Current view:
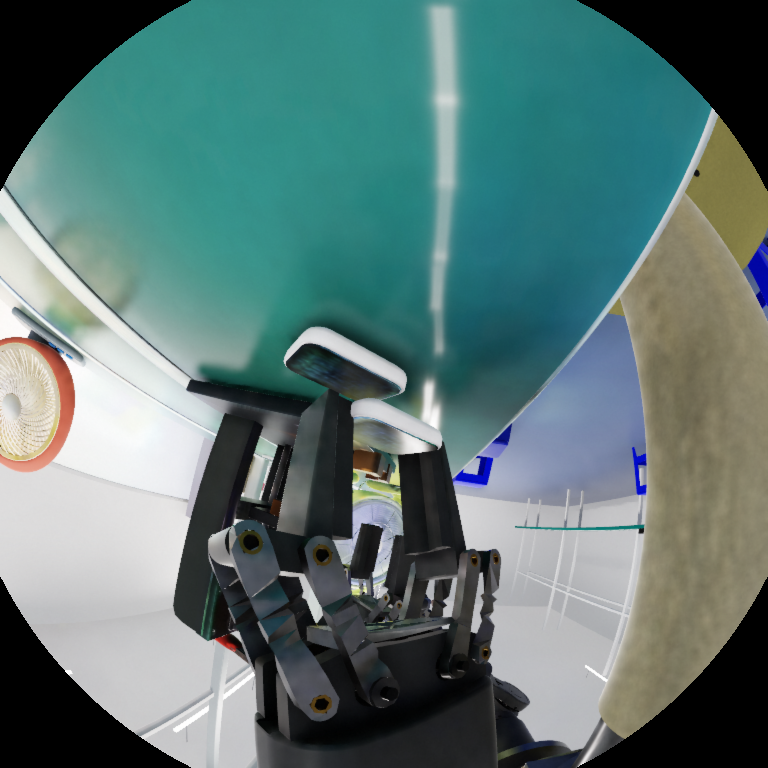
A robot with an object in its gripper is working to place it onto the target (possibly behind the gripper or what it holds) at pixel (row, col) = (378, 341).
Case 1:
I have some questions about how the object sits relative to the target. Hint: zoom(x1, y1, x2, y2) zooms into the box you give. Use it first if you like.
zoom(220, 200, 590, 570)
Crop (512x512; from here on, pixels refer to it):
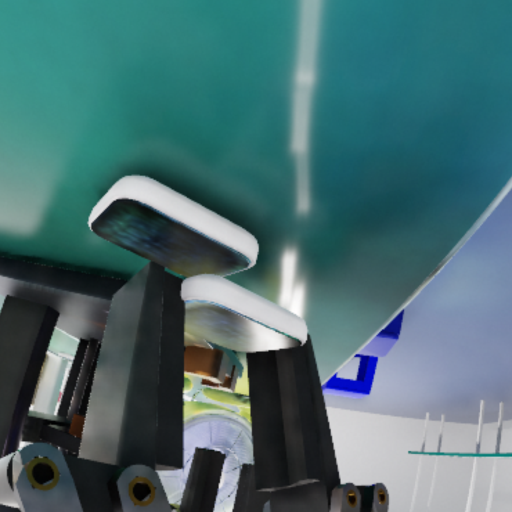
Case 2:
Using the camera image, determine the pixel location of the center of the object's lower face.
(230, 301)
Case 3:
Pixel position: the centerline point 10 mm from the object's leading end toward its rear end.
(225, 329)
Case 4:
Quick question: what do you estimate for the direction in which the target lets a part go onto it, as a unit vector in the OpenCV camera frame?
[0.22, -0.89, 0.40]
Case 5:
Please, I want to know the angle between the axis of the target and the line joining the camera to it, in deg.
68
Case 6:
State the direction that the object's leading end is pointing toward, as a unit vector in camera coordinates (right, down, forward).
[0.17, -0.88, 0.45]
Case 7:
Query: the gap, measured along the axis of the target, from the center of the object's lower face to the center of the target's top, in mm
6.2
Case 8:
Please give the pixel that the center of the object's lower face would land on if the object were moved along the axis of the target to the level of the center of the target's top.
(234, 283)
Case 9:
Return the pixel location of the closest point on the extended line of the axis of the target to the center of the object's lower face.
(161, 265)
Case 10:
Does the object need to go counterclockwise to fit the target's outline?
Yes
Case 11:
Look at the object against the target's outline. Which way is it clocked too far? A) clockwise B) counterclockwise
A
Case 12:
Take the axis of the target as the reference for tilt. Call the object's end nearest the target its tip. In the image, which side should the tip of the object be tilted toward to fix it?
Right
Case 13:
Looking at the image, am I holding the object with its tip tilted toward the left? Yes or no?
Yes
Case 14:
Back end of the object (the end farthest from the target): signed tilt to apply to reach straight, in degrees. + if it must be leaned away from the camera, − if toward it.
3°
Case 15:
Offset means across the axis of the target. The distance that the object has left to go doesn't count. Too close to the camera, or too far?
Too far.
